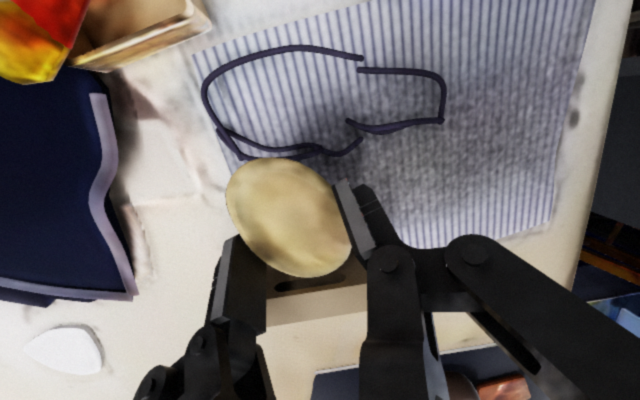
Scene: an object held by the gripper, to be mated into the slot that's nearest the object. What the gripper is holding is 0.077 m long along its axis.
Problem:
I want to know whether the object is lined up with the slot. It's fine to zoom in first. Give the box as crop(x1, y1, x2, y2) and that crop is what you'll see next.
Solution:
crop(200, 50, 470, 320)
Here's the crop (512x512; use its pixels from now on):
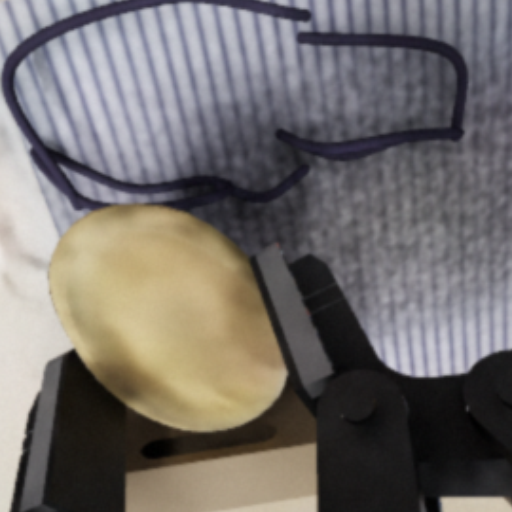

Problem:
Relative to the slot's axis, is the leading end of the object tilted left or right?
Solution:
Right

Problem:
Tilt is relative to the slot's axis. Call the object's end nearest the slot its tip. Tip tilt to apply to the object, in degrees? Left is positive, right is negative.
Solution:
+16.6°

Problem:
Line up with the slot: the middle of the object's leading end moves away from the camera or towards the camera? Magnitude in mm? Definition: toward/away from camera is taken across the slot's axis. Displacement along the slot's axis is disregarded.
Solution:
Towards, 3 mm

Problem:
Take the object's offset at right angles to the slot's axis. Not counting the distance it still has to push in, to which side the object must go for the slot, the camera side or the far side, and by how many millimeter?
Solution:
To the camera side, 3 mm.

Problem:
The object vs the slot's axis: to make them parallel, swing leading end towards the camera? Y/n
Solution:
Yes

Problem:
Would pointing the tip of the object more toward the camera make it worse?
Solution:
No
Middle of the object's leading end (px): (240, 420)
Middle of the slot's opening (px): (209, 440)
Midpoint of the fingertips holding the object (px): (181, 339)
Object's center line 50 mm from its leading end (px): (162, 308)
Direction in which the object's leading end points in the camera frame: [0.36, 0.68, 0.63]
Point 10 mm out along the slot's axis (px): (204, 412)
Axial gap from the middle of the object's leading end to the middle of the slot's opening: 2 mm
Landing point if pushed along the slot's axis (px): (241, 427)
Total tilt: 24.4 deg
